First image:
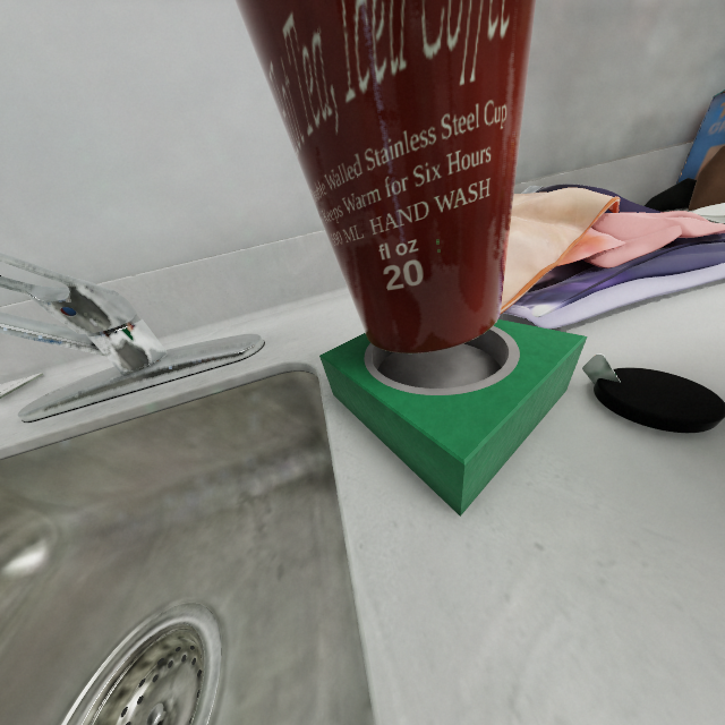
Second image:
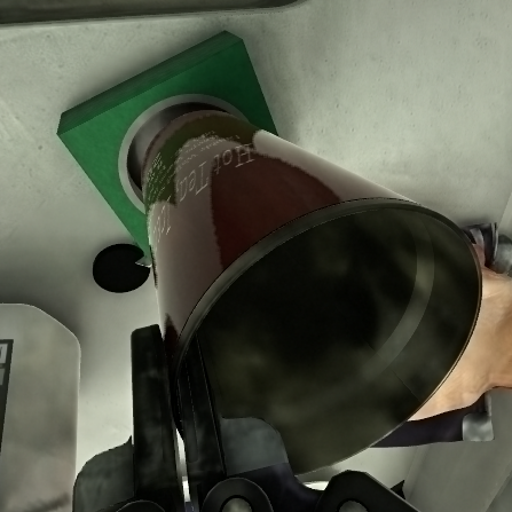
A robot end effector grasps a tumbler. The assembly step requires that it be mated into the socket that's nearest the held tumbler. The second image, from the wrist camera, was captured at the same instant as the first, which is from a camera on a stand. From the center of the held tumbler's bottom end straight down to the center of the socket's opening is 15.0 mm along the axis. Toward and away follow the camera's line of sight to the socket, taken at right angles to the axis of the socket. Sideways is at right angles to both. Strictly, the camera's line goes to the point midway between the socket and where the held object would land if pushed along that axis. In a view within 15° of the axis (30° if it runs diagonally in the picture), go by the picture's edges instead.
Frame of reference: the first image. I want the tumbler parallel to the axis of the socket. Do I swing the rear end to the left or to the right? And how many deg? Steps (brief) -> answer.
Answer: Leading end at x=427, y=320
50 mm back along its center line: x=411, y=217
If it were straight, that would be at x=422, y=214
The difference has a component of 11.1 px to the left
At about 2.41 px/mm, that's 11.1 / 2.41 = 4.6 mm
Its rear end leans asin(4.6 / 50) = 5° that way, so its leading end points to the right
So: right, 5°

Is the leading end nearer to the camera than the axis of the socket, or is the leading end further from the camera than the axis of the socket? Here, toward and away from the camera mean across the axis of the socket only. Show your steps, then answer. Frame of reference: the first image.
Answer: The first image: leading end at x=427, y=320, socket at x=433, y=346
The second image: leading end at x=205, y=173, socket at x=192, y=165
Let g be the gap along the axis, d the offset away from the first image's camera, and s the offset to the right in the first image
s ≈ -3.1 mm
In the first image it looks 14.6 mm out along the axis: 0.86 g + 0.51 d + 0.01 s = 14.6
In the second image it looks 4.5 mm across the axis (right is positive): 0.69 d - 0.72 s = 4.5
Solving: g = 15.1 mm, d = 3.3 mm
So: further
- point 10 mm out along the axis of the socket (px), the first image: x=433, y=331
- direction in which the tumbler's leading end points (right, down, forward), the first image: [0.28, 0.81, 0.51]
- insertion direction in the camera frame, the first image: [0.20, 0.82, 0.53]
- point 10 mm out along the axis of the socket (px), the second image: x=195, y=172
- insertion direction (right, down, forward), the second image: [-0.29, -0.50, 0.81]
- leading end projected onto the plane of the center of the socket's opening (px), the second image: x=199, y=162
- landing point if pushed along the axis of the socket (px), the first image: x=428, y=344
